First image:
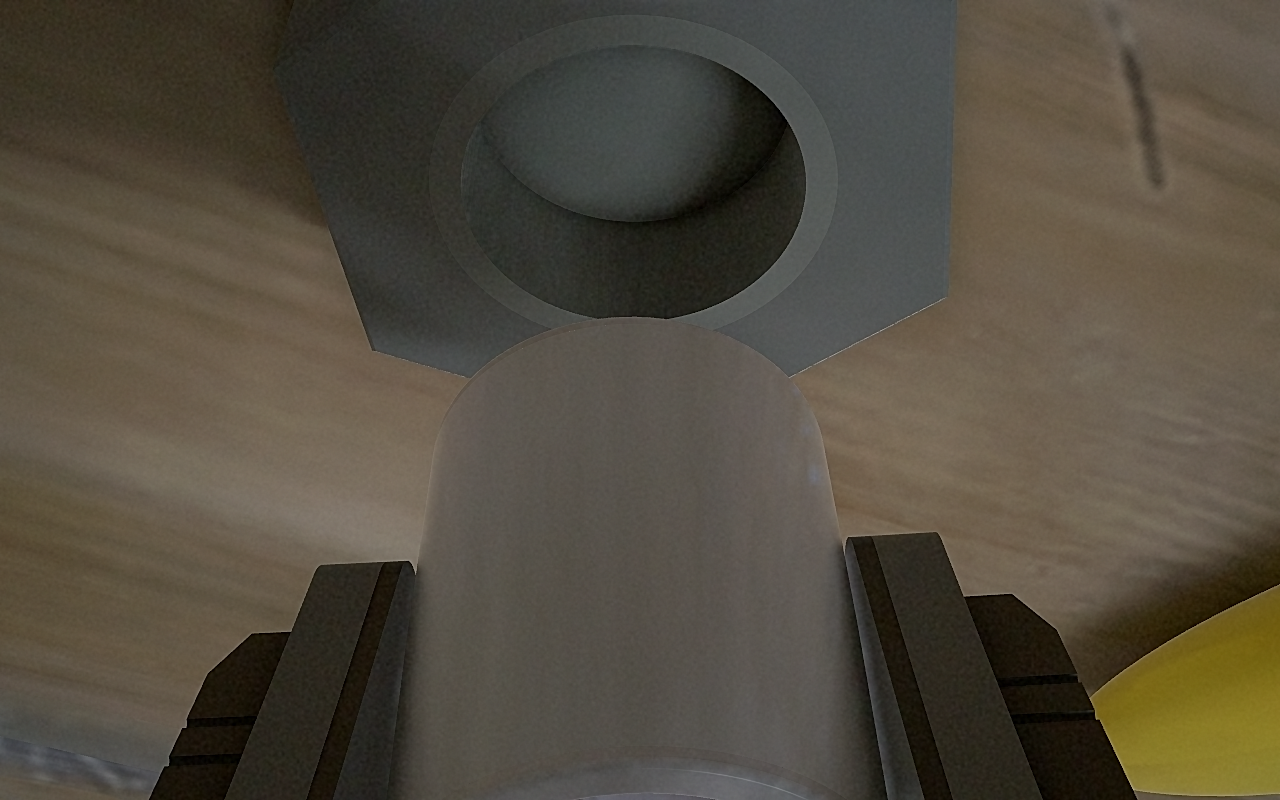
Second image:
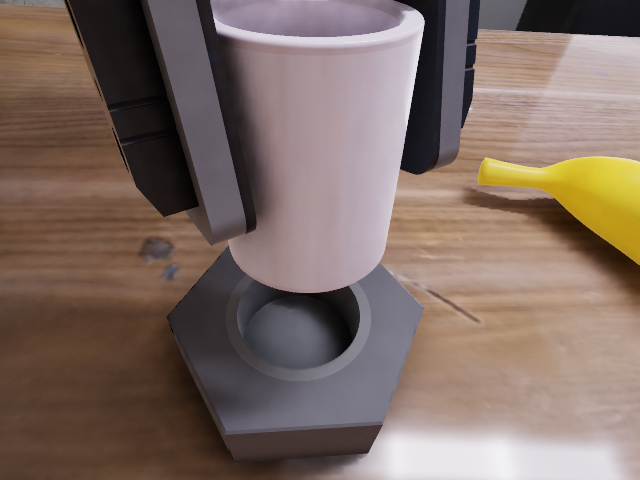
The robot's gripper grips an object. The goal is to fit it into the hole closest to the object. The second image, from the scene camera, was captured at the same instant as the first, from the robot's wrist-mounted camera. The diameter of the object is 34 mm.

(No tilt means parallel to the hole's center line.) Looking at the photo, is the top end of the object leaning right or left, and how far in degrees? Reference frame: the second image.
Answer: Left, 2.0°

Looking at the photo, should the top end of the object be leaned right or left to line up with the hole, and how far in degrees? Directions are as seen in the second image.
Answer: Right, 2.0°

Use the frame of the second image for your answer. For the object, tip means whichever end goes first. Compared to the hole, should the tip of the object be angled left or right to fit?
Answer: Left.

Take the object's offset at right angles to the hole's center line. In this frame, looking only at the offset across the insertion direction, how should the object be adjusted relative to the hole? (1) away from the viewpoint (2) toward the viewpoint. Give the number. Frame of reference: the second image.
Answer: 1

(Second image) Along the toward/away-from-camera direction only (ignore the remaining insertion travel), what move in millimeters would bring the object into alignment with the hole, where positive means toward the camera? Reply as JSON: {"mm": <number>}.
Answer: {"mm": -3}

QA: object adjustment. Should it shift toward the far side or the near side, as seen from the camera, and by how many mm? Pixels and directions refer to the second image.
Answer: Far side, 3 mm

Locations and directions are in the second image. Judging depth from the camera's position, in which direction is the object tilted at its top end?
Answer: Away from the camera's position

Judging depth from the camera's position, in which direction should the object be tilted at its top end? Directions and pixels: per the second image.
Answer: Toward the camera's position

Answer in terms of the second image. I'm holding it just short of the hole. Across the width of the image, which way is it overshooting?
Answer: To the right.
